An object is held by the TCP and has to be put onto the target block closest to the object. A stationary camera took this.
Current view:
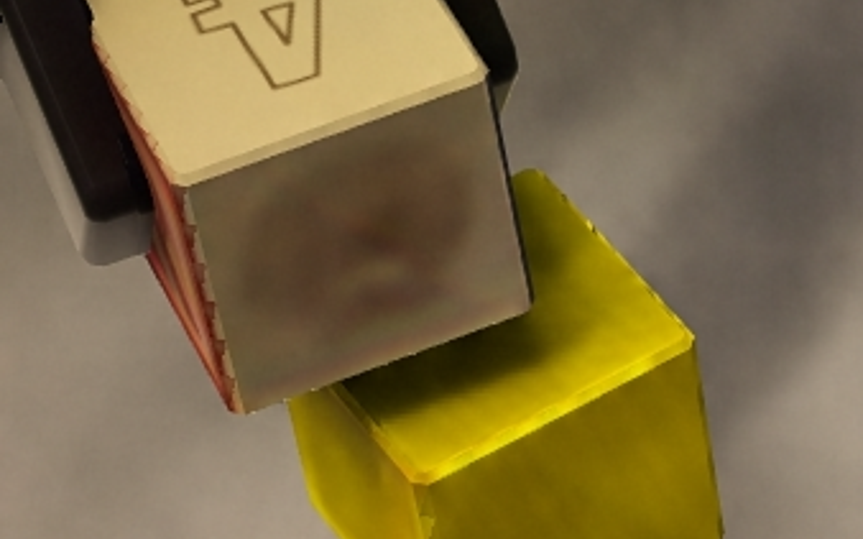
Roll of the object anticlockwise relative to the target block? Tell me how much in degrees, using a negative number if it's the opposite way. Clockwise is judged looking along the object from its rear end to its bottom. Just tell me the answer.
-9
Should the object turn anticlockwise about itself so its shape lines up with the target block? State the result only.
yes
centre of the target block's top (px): (477, 316)
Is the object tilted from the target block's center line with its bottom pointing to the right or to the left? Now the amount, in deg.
0°
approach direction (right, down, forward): [0.08, 0.68, 0.73]
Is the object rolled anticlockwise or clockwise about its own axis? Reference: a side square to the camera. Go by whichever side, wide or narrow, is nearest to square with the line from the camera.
anticlockwise
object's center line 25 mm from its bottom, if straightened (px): (287, 70)
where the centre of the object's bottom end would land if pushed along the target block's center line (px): (342, 316)
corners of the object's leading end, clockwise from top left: (130, 233), (425, 126), (540, 313), (235, 426)
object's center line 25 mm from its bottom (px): (284, 63)
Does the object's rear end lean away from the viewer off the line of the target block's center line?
yes
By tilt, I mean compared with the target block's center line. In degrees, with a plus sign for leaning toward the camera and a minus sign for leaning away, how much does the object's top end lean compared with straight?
-2°
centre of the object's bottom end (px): (333, 272)
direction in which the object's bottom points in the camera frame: [0.09, 0.71, 0.70]
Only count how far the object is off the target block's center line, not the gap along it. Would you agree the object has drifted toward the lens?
No
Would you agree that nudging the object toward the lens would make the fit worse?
No
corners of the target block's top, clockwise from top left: (255, 295), (534, 157), (702, 338), (416, 485)
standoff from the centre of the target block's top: 5.6 mm
